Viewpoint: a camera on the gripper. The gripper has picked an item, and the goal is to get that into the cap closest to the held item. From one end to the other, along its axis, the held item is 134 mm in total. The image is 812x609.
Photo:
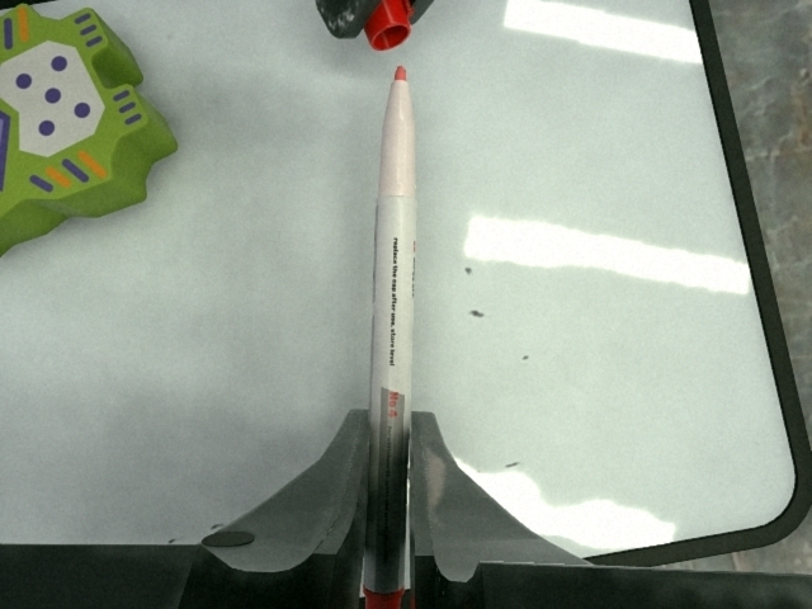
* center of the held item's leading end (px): (400, 66)
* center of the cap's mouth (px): (390, 37)
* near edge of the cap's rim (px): (387, 28)
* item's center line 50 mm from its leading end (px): (394, 270)
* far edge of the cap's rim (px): (394, 46)
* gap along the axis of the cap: 5.6 mm
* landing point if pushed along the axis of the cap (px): (392, 45)
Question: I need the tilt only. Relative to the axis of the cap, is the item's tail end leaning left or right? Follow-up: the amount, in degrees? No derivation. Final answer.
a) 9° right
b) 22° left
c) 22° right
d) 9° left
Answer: b
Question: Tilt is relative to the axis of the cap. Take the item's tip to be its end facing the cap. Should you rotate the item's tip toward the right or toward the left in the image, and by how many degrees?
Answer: Toward the left, 22°
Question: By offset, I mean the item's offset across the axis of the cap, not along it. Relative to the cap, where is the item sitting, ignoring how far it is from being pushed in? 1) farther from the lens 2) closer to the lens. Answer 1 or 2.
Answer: 1
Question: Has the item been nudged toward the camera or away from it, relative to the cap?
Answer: Away from it
